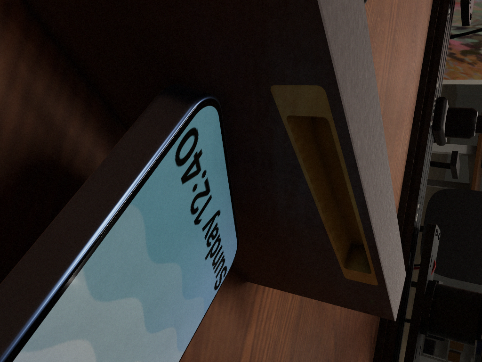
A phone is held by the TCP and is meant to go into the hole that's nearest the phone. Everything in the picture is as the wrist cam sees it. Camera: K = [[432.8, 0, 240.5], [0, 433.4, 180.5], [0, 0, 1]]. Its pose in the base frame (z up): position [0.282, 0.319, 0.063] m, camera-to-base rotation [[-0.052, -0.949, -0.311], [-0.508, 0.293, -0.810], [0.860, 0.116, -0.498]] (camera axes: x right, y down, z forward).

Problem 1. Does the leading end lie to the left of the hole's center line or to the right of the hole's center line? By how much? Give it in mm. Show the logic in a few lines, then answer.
Leading end at (220, 180), hole at (337, 211)
Gap along the axis ≈ 10.7 mm
Pushed straight in, it lands at (236, 149)
Its miss has a component of 117.6 px left
Scale that way ≈ 3.62 px/mm
Offset = 117.6 / 3.62 = 32.5 mm
Answer: left, 32.5 mm
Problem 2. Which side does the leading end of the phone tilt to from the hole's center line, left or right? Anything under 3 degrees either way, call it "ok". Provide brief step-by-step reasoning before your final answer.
Leading end at (220, 180)
30 mm back along its center line: (156, 280)
If it were straight, that would be at (167, 286)
The difference has a component of 11.8 px left
At about 4.37 px/mm, that's 11.8 / 4.37 = 2.7 mm
Its rear end leans asin(2.7 / 30) = 5° that way, so its leading end points right
Answer: right
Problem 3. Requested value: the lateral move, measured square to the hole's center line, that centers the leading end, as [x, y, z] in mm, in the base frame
[-19.9, -14.7, 23.7]
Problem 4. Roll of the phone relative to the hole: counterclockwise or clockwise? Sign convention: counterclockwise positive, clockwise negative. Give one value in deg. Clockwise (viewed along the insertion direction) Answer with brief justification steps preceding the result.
Across its leading end, its midline runs from (206, 175) to (233, 186)
Matched to the hole, that would run from (208, 178) to (232, 183)
So it's rolled about 17° clockwise
Answer: -17
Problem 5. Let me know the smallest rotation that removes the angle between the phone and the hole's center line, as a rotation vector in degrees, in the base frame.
[3, 2, 4]
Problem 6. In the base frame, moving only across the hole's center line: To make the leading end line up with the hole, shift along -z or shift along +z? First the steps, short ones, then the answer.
Move right ≈ 32.5 mm, along [-0.37, -0.28, 0.89]
Move to the far side ≈ 10.9 mm, along [-0.71, -0.53, -0.46]
z: 32.5 × 0.89 + 10.9 × -0.46 = 23.9 mm
Answer: +z
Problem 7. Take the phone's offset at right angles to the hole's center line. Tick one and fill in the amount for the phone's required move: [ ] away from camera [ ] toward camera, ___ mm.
Away from camera, 10.9 mm
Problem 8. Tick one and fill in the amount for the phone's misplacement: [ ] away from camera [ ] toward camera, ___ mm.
Toward camera, 10.9 mm
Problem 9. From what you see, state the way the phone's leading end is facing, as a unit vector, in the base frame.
[0.54, -0.84, 0.07]
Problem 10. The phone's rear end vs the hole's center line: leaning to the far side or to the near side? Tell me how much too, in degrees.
near side, 1 degree
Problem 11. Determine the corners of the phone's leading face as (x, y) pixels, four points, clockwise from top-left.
(186, 79), (221, 91), (241, 243), (219, 234)
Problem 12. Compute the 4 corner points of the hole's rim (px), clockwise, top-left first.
(284, 115), (327, 117), (372, 274), (344, 268)
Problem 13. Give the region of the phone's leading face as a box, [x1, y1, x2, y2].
[186, 79, 241, 243]
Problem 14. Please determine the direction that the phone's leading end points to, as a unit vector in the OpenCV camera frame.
[0.46, -0.75, 0.48]
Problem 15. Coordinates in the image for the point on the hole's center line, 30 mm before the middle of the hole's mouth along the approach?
(305, 310)
